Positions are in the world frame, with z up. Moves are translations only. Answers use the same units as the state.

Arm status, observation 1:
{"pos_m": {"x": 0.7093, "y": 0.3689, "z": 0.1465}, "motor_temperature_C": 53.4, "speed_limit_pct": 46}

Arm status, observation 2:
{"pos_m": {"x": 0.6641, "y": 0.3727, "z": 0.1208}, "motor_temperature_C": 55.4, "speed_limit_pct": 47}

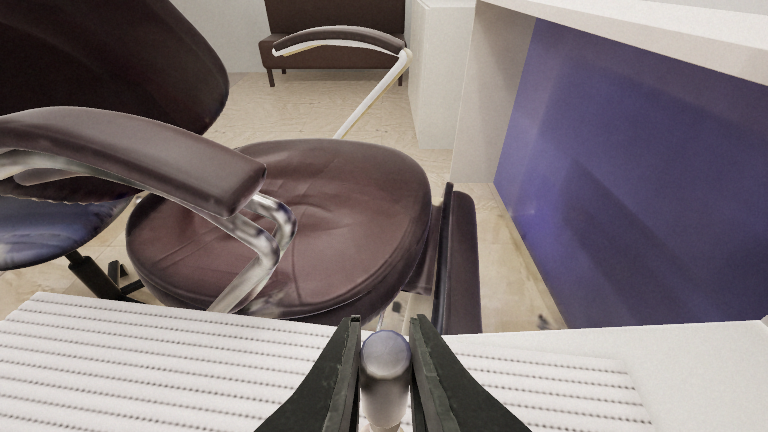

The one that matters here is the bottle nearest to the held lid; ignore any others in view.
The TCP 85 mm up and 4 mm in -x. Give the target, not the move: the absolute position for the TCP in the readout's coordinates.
{"x": 0.6601, "y": 0.3727, "z": 0.2058}
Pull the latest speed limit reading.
47%
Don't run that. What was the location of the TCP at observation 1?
{"x": 0.7093, "y": 0.3689, "z": 0.1465}
